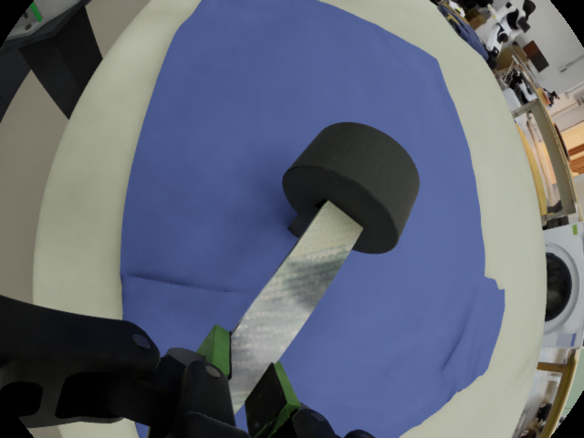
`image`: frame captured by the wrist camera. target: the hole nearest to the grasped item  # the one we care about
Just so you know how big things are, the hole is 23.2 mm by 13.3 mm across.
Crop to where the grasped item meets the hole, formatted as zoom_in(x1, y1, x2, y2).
zoom_in(210, 150, 450, 390)
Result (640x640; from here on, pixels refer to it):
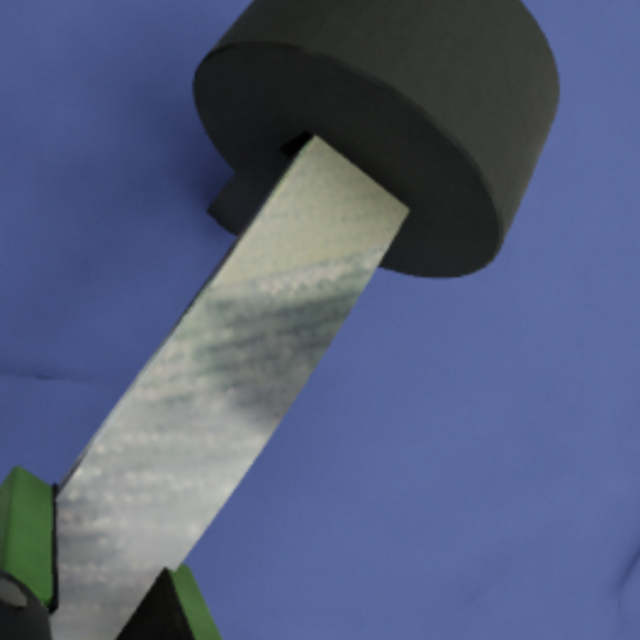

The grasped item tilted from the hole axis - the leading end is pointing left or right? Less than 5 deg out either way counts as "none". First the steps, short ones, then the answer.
Leading end at (350, 181)
50 mm back along its center line: (197, 410)
If it were straight, that would be at (199, 411)
The difference has a component of 2.4 px left
At about 6.02 px/mm, that's 2.4 / 6.02 = 0.4 mm
Its back end leans asin(0.4 / 50) = 0° that way
So: none

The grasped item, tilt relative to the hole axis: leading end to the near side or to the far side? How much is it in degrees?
1 deg to the near side

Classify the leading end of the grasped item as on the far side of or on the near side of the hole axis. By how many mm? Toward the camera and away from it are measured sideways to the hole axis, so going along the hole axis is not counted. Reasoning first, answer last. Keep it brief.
Leading end at (350, 181), hole at (336, 178)
Gap along the axis ≈ 0.5 mm
Pushed straight in, it lands at (351, 179)
Its miss has a component of 6.7 px to the near side
Scale that way ≈ 2.35 px/mm
Offset = 6.7 / 2.35 = 2.9 mm
So: 2.9 mm to the near side

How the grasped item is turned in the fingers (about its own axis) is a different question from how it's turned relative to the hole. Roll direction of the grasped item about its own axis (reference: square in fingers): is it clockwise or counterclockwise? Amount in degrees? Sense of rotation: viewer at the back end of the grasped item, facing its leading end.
5 deg counterclockwise

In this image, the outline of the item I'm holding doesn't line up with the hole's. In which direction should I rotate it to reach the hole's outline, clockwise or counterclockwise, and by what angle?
Clockwise, 6°.

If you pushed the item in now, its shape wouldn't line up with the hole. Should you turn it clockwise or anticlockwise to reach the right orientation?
Turn it clockwise.

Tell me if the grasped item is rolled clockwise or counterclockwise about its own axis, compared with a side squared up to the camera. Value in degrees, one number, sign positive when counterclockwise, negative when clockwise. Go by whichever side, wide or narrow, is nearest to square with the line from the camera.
-12

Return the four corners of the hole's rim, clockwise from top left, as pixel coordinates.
(277, 148), (306, 130), (398, 209), (362, 219)

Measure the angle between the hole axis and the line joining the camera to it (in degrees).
64

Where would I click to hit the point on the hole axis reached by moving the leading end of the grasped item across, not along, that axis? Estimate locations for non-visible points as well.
(335, 179)
